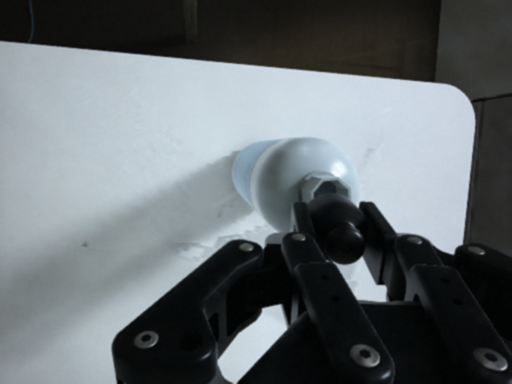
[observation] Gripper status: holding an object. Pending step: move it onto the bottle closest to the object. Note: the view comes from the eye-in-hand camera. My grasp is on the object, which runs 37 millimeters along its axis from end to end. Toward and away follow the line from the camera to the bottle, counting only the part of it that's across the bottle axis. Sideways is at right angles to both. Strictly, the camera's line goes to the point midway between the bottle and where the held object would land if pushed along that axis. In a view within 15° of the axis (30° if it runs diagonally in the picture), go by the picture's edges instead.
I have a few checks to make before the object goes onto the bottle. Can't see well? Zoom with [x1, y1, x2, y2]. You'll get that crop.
[250, 140, 410, 300]
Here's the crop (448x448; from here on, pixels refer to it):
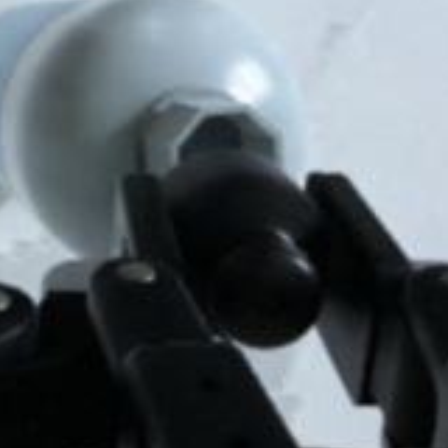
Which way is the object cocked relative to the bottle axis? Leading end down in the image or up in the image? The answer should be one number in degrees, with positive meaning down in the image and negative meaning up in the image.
-10
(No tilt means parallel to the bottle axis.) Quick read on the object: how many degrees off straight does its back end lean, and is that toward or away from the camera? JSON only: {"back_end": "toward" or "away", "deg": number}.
{"back_end": "toward", "deg": 7}
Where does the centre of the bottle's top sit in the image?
(227, 164)
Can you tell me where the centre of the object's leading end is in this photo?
(222, 223)
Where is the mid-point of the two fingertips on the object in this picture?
(225, 223)
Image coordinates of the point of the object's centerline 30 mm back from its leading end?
(260, 286)
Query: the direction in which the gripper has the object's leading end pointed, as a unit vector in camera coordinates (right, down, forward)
[0.02, -0.23, 0.97]
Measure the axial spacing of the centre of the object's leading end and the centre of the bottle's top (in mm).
7.0 mm
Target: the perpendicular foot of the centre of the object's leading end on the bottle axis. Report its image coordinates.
(242, 169)
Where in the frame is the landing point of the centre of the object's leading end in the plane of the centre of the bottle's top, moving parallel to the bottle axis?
(208, 215)
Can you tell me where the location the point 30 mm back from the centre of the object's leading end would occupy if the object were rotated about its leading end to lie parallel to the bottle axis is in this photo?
(297, 263)
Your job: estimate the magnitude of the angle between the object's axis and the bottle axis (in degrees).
12 degrees
